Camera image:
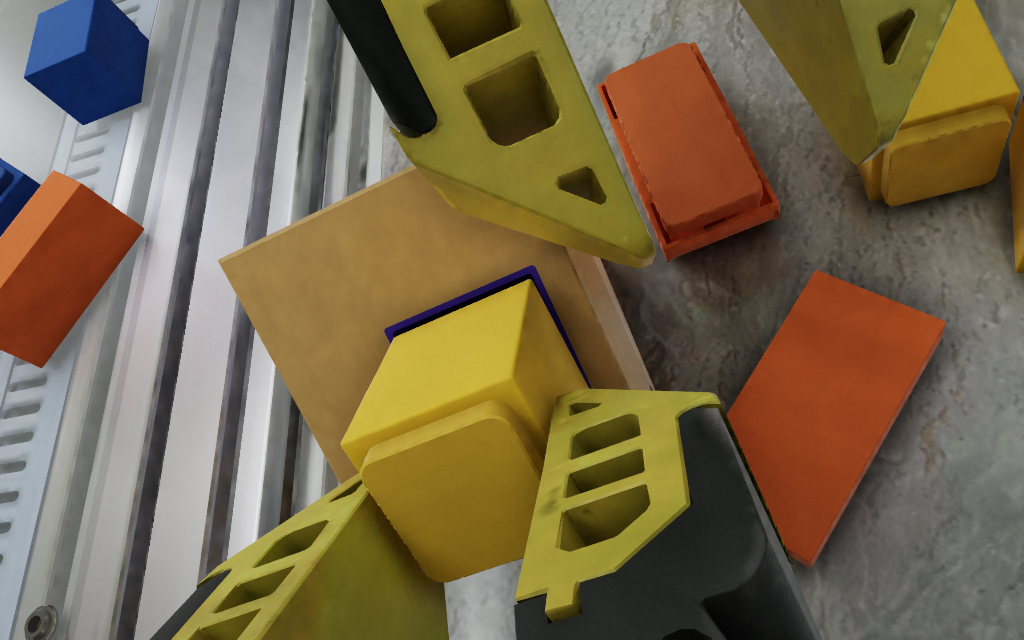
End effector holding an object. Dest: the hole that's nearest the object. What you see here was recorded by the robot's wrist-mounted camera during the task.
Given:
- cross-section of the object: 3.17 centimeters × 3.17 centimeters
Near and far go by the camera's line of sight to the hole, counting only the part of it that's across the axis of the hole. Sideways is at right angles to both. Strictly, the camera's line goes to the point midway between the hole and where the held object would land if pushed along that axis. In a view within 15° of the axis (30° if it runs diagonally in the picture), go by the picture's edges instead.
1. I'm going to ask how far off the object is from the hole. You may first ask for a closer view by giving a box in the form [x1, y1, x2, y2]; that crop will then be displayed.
[340, 150, 810, 620]
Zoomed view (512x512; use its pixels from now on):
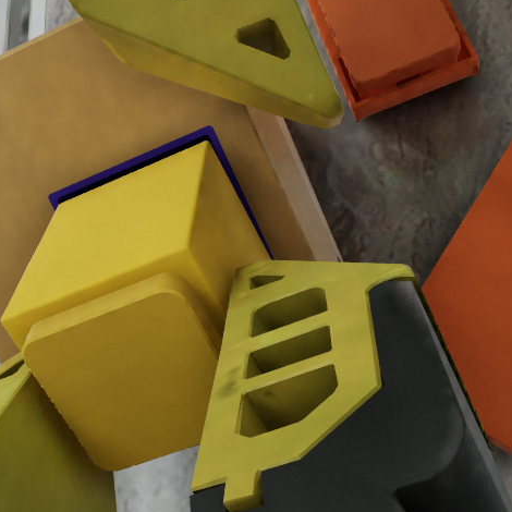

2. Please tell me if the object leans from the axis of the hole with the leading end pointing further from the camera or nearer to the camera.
Nearer

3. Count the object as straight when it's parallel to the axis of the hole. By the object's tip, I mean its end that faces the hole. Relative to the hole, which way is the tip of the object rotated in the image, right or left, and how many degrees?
Left, 6 degrees

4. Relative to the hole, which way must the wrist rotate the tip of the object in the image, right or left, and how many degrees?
Right, 6 degrees

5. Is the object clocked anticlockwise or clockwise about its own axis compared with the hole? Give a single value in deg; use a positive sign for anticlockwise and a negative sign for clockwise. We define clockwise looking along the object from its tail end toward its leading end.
0

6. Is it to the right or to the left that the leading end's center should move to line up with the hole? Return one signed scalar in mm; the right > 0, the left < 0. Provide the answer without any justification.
-0.6

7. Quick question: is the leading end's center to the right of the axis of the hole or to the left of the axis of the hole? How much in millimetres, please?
Right, 0.6 mm

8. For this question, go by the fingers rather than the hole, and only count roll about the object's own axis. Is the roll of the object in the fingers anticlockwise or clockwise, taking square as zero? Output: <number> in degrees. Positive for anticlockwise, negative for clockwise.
1

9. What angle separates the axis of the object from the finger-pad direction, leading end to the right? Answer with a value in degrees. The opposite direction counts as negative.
1

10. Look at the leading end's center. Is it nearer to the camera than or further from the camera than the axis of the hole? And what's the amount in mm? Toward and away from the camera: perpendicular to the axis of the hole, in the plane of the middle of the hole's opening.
Nearer, 1.6 mm

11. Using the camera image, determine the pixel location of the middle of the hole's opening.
(166,242)

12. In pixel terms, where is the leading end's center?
(170,242)

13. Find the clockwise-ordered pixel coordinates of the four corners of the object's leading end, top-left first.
(57,204), (208,139), (282,279), (136,333)

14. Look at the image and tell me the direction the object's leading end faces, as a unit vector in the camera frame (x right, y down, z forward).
[0.10, -0.43, 0.90]

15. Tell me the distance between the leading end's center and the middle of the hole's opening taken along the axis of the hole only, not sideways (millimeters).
3.0 mm

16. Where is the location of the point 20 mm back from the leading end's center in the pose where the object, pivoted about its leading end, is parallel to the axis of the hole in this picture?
(150,282)

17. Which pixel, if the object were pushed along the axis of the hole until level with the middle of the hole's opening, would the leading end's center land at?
(173,236)

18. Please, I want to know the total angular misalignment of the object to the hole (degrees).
10 degrees
